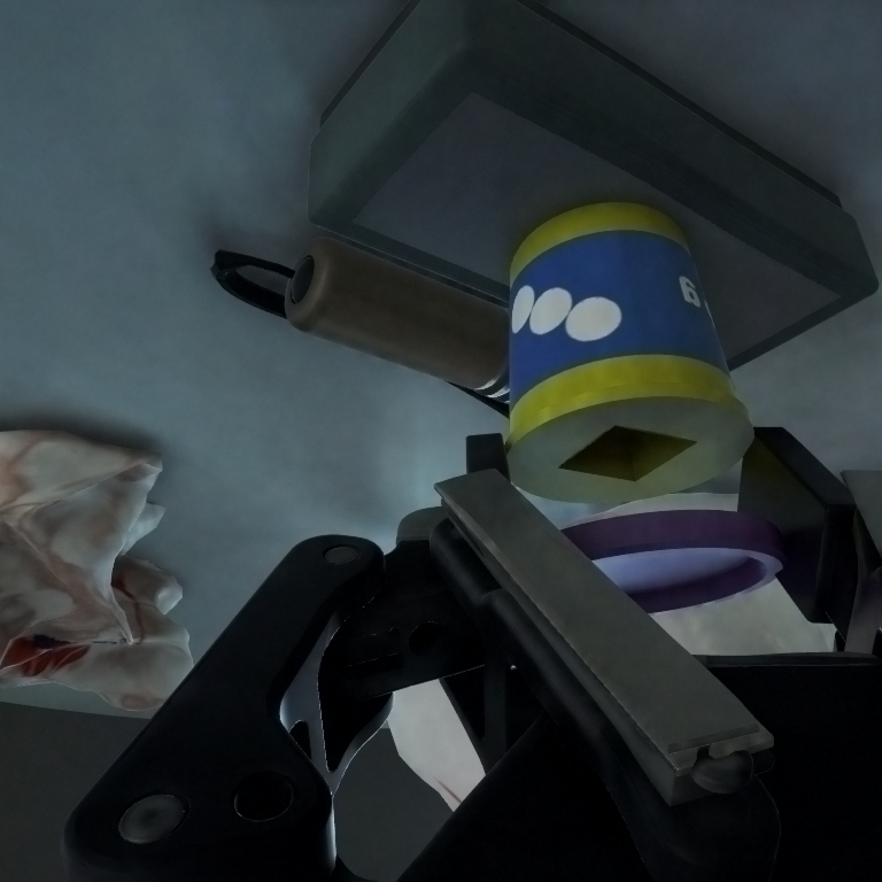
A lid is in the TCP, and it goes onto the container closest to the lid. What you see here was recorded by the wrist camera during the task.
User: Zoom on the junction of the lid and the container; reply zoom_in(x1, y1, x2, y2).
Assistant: zoom_in(462, 360, 882, 780)
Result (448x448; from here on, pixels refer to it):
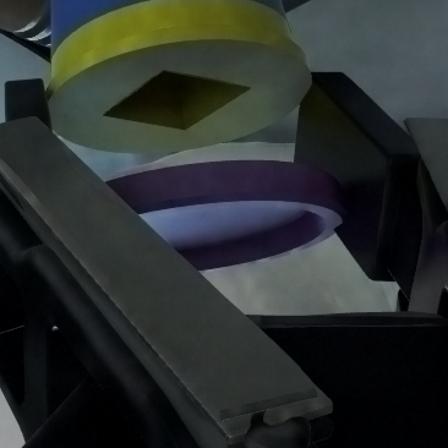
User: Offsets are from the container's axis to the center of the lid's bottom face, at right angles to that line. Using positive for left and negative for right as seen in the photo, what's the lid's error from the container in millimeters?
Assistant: +1.1 mm
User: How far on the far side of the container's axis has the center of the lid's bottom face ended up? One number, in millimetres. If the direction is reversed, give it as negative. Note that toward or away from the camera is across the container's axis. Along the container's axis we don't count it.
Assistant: 0.6
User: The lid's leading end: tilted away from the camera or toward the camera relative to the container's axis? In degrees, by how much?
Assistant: 2 degrees toward
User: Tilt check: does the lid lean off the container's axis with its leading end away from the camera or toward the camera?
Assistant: toward
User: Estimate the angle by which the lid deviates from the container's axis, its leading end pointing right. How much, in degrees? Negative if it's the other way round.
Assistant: -1
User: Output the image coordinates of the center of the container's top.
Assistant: [175, 103]
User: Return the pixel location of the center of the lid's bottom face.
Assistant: [184, 210]
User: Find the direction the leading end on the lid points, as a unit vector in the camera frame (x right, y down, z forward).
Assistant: [-0.07, -0.91, 0.41]
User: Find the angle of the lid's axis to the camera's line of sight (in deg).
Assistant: 75
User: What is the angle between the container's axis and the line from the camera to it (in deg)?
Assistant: 66
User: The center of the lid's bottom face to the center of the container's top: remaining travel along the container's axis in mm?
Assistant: 20.1 mm
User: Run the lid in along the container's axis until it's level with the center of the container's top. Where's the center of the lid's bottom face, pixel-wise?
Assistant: [169, 105]
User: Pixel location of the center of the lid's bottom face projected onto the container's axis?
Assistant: [190, 208]
